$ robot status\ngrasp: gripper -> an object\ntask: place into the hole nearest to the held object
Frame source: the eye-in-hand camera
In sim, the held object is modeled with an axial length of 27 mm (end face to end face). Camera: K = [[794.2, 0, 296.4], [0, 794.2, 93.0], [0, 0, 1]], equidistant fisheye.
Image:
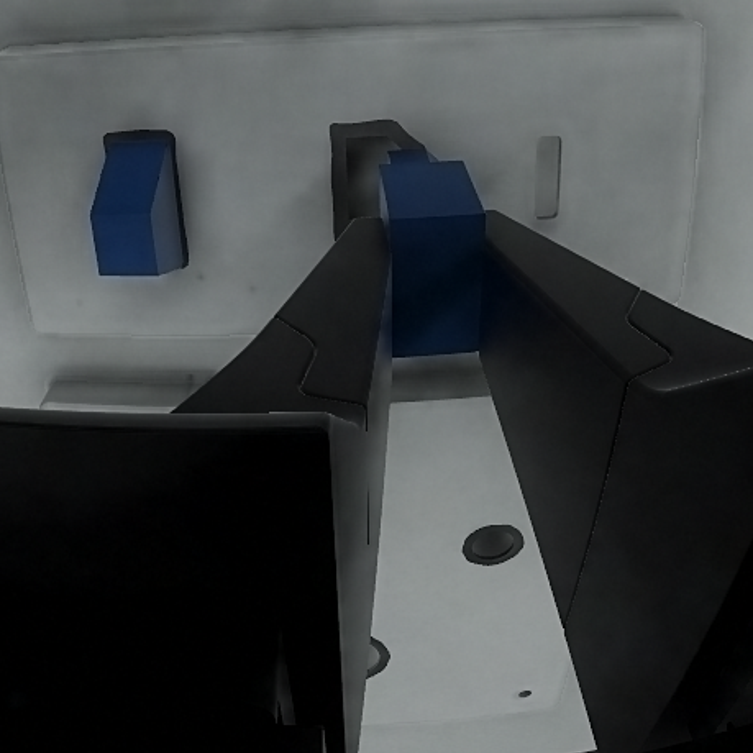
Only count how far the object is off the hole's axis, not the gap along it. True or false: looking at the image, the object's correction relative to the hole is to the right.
False
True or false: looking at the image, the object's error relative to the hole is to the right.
True
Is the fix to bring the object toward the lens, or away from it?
Toward the lens, 1.9 mm.
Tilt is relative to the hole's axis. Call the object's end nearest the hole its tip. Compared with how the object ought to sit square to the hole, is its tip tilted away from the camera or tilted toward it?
Toward it
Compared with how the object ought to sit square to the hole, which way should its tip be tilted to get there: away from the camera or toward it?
Away from the camera
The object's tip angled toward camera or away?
toward
